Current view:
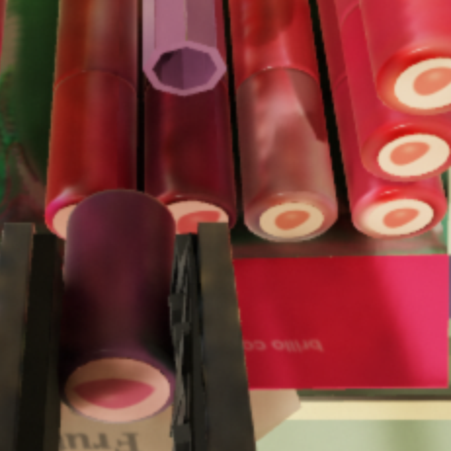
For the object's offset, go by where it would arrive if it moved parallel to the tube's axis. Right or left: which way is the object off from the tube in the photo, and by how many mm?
Left, 10.0 mm
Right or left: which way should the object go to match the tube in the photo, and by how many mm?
Right, 10.0 mm
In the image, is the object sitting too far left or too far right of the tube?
Left
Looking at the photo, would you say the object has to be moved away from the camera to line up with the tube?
No
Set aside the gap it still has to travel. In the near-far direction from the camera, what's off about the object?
It's too far from the camera.
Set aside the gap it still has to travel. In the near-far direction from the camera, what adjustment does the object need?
Move it nearer the camera.
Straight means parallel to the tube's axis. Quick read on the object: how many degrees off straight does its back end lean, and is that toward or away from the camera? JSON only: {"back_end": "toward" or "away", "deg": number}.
{"back_end": "toward", "deg": 13}
